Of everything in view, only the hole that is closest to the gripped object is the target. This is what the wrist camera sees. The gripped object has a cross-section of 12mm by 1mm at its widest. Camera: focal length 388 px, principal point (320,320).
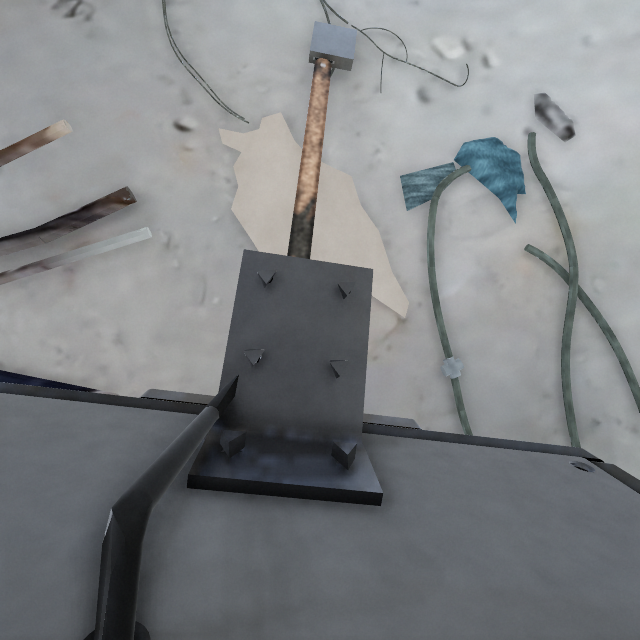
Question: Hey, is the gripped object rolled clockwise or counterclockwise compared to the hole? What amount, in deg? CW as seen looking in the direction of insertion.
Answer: Clockwise, 2 degrees

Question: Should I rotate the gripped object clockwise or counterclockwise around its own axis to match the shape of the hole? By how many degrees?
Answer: Counterclockwise, 2 degrees

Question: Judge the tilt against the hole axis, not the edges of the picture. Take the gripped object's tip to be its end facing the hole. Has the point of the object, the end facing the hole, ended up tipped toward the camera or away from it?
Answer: Away from it

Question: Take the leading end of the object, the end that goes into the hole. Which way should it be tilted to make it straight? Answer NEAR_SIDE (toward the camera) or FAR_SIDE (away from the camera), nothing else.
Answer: NEAR_SIDE
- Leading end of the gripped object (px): (323,59)
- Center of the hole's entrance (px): (323,60)
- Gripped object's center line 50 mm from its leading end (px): (317,107)
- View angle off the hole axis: 39 degrees
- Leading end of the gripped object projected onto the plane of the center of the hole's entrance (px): (324,58)
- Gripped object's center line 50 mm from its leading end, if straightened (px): (315,115)
